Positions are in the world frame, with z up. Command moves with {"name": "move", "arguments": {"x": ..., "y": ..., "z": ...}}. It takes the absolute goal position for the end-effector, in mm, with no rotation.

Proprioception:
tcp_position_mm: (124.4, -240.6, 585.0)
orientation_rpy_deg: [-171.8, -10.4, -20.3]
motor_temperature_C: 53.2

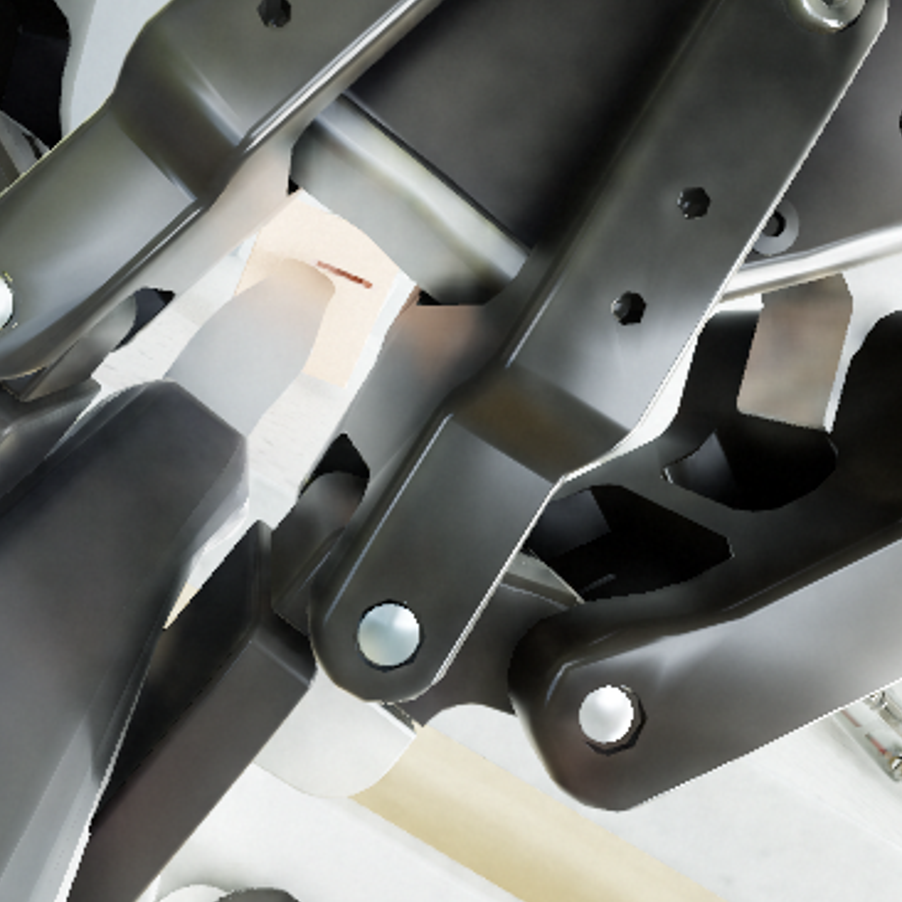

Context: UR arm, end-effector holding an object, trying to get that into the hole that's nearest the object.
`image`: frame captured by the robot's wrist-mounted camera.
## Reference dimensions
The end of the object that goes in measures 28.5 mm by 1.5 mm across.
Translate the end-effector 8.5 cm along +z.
{"name": "move", "arguments": {"x": 124.4, "y": -240.6, "z": 670.0}}

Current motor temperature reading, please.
53.2 C
